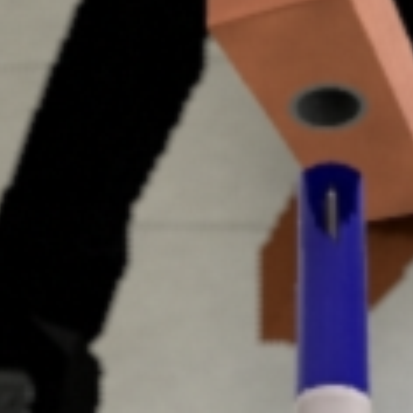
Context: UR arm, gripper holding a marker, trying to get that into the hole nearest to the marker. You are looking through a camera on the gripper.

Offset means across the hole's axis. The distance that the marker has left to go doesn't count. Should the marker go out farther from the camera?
Yes
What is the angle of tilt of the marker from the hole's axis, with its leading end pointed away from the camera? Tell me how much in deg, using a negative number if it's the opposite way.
6.4
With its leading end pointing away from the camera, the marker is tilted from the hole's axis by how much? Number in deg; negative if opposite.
6.4
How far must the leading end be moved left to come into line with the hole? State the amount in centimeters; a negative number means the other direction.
-0.01
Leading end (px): [330, 181]
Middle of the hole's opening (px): [328, 107]
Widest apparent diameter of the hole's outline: 65 px
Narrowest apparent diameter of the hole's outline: 38 px
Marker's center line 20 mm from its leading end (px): [331, 287]
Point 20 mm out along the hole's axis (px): [332, 206]
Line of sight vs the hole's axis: 52.8 deg
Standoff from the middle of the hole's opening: 1.76 cm
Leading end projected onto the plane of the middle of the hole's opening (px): [327, 93]
